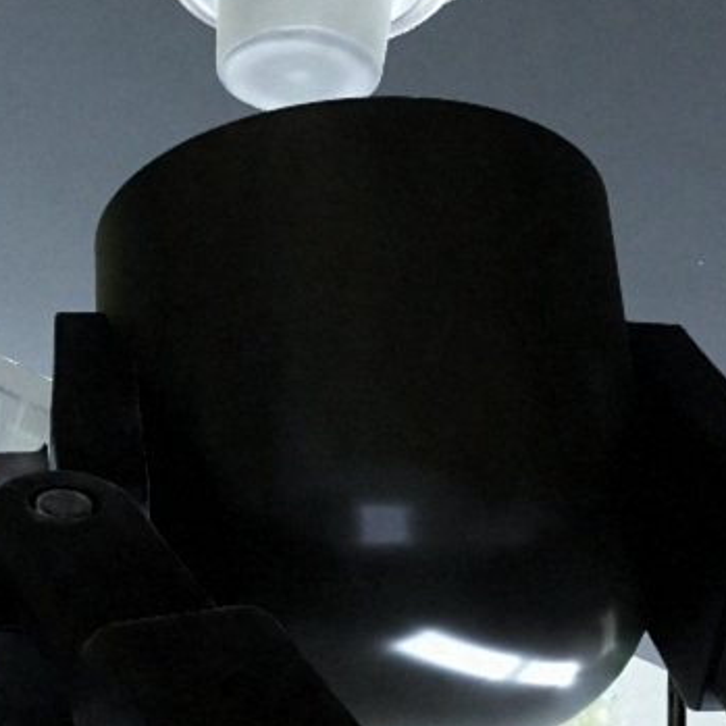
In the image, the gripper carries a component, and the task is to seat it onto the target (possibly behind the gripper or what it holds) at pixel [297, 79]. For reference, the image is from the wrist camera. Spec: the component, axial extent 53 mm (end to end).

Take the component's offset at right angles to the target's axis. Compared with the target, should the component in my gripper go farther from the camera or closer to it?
It should go closer to the camera.
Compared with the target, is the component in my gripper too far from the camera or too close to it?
It's too far from the camera.
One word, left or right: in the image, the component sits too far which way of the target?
right
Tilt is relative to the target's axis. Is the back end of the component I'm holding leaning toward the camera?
Yes.
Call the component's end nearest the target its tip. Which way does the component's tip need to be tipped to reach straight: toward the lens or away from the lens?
Toward the lens, by 5.3°.
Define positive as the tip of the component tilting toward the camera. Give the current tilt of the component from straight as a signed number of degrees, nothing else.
-5.3
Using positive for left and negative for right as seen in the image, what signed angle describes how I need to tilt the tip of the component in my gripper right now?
-7.7°
